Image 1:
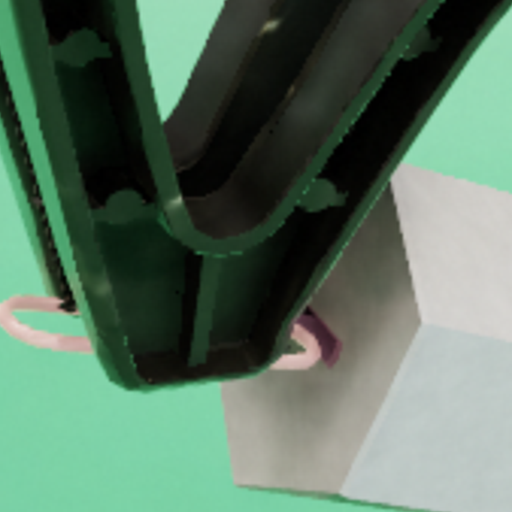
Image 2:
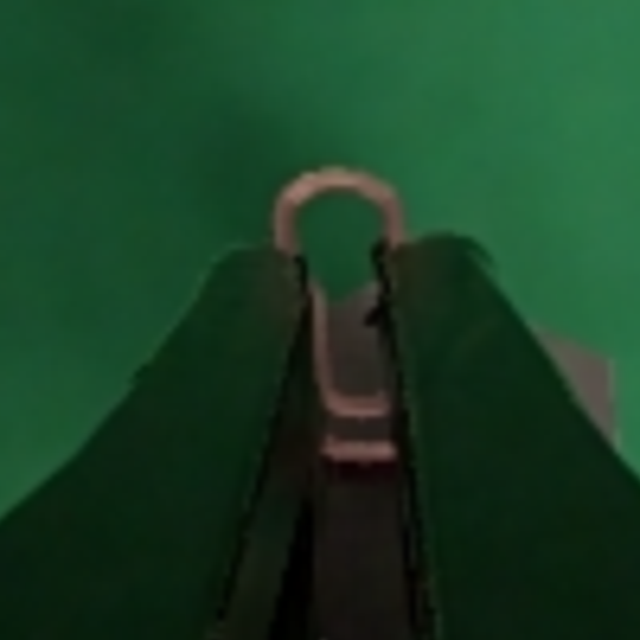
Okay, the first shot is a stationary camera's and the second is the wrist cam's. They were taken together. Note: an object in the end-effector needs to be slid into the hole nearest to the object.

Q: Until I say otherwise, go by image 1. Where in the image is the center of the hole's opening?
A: (309, 324)

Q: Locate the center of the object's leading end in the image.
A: (316, 343)

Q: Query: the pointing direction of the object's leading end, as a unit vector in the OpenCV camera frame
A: [0.79, 0.18, 0.59]

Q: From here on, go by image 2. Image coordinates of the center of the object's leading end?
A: (366, 458)

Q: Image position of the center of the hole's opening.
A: (406, 465)

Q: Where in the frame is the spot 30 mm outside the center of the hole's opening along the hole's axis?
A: (398, 203)

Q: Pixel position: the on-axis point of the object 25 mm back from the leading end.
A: (349, 211)

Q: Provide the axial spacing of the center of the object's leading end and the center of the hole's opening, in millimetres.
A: 0 mm

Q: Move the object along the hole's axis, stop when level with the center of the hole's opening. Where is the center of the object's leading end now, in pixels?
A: (366, 461)

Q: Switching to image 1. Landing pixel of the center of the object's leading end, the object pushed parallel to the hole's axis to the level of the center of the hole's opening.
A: (320, 344)

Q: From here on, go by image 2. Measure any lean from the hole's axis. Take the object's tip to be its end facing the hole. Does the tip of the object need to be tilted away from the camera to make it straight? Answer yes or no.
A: yes
